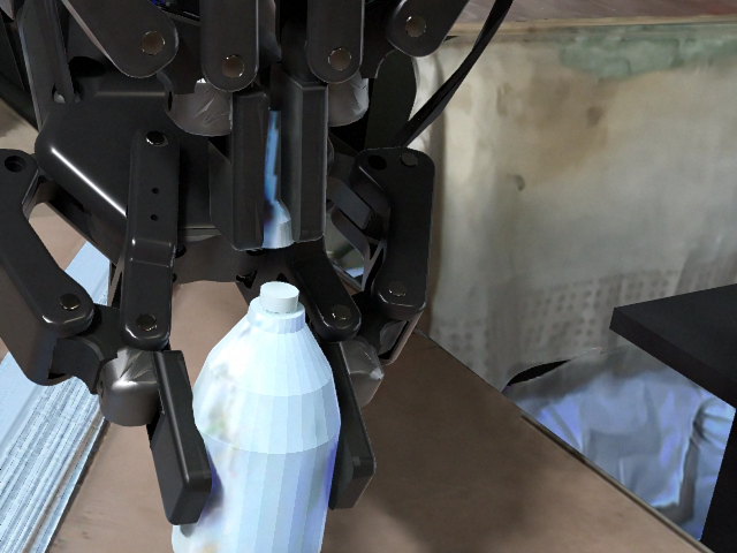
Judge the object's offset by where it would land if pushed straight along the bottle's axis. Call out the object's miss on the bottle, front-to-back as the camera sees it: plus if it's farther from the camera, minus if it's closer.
+8 mm

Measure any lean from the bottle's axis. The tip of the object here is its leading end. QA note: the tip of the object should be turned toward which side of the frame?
Left

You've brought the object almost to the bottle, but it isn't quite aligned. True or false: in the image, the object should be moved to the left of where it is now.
False

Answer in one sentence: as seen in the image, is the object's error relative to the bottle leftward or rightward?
Its error is leftward.
